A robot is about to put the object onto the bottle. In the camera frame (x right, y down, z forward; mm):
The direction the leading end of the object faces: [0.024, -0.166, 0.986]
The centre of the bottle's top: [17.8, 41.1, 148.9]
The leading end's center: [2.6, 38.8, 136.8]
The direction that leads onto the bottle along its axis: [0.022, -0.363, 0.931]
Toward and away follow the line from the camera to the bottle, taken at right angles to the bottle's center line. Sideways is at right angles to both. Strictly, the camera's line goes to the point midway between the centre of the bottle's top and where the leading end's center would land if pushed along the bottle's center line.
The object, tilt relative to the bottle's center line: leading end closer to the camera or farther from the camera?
farther
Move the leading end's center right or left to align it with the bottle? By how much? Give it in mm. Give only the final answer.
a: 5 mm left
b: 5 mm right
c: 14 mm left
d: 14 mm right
d
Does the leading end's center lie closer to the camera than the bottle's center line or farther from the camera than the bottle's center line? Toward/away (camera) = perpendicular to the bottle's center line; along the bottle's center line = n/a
closer
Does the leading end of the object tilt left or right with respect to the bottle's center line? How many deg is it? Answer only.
left, 1°
